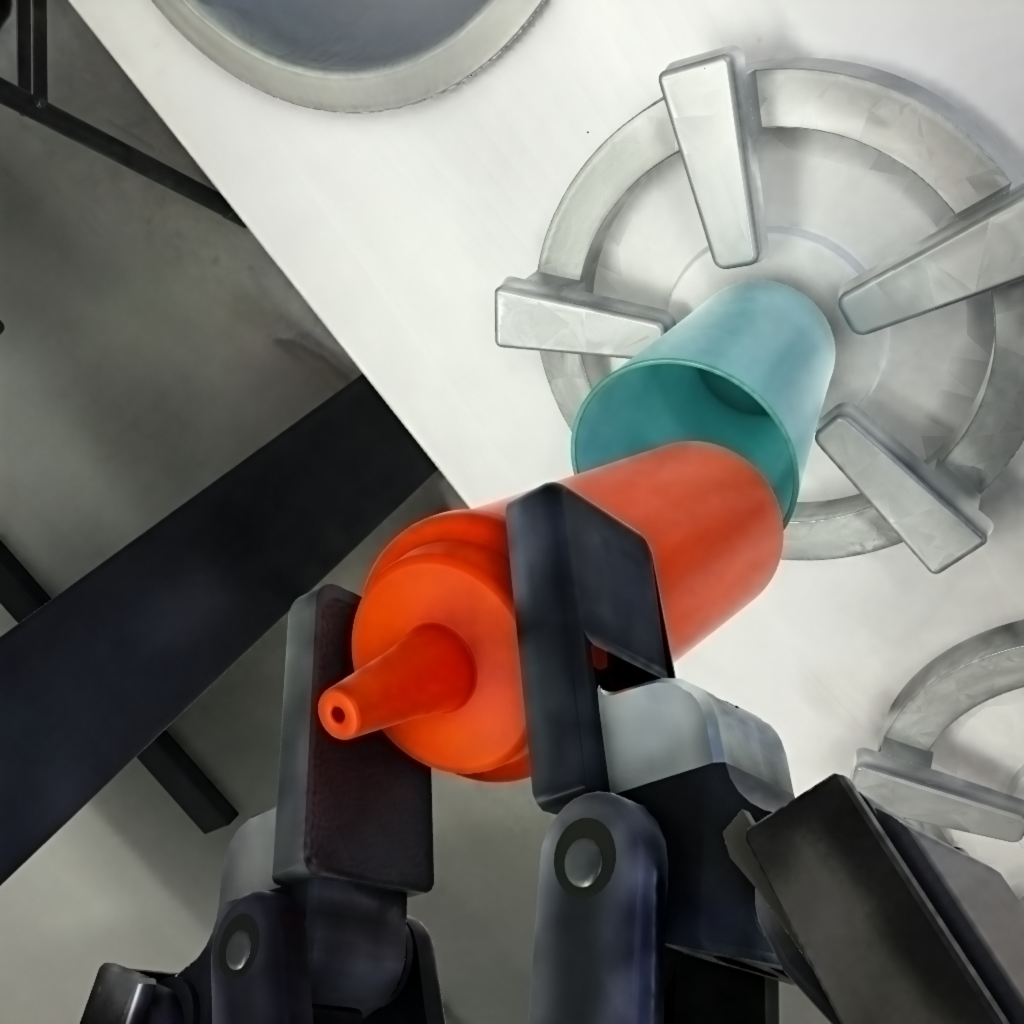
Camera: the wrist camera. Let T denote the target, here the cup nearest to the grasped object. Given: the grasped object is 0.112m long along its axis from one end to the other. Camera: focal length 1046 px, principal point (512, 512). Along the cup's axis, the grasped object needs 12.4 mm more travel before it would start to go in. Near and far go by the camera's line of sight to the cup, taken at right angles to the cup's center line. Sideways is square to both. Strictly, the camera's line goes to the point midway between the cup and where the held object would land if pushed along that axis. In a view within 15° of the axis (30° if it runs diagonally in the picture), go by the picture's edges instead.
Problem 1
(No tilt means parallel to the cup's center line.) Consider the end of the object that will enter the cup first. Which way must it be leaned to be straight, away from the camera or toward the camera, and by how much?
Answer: Toward the camera, 16°

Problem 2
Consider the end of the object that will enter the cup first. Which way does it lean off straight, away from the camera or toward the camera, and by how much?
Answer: Away from the camera, 16°

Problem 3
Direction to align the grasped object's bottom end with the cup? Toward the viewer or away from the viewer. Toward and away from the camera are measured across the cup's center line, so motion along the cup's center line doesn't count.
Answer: Toward

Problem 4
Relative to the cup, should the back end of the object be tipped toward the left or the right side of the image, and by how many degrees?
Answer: Toward the right side, 12 degrees

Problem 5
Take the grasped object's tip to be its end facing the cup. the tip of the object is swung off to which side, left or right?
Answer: right

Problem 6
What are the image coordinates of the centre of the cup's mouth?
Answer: (679, 469)

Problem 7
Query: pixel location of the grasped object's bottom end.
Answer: (696, 529)

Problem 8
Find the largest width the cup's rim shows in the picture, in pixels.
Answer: 225

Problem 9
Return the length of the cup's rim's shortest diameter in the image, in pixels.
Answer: 190

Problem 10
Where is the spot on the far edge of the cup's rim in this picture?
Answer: (632, 546)

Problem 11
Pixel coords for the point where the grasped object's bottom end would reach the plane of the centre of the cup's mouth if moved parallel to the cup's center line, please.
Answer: (714, 499)

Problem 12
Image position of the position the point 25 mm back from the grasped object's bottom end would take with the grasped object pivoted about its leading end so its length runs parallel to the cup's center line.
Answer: (654, 598)
